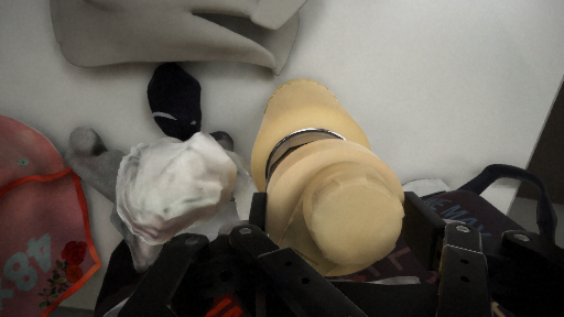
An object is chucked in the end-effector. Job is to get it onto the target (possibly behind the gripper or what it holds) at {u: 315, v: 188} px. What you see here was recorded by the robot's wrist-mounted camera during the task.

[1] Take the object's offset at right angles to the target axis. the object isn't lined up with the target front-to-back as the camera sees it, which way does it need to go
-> back, away from the camera
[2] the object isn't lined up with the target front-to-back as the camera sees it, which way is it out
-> forward, toward the camera
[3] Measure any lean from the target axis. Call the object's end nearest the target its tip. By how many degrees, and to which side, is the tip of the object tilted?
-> 4° to the left
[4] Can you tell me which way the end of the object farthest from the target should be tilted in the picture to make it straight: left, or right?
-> Left
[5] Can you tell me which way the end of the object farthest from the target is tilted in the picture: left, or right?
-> Right
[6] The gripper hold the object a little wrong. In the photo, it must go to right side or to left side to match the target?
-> Left side
